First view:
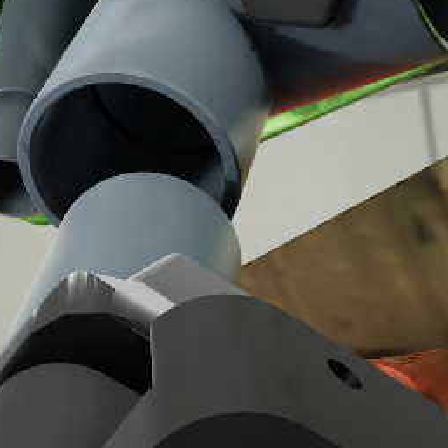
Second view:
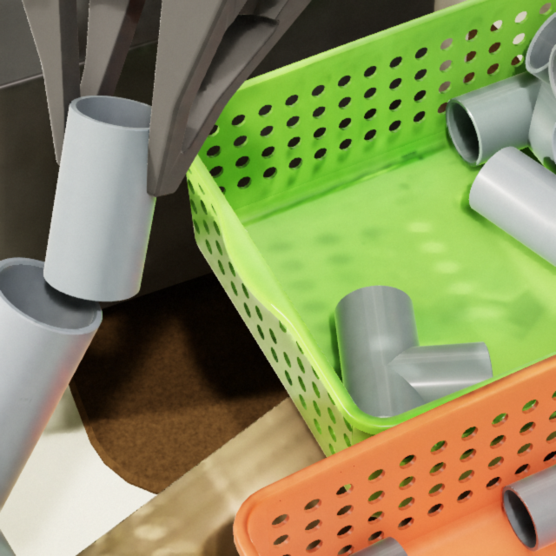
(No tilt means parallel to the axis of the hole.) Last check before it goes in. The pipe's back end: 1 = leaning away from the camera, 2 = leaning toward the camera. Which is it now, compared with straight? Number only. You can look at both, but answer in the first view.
2
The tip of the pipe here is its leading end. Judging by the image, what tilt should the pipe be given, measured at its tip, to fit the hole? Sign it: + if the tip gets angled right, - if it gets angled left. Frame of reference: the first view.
2°
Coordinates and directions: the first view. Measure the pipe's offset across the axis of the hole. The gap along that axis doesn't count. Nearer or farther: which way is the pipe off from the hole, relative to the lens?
Farther
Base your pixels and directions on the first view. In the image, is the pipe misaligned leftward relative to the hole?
No
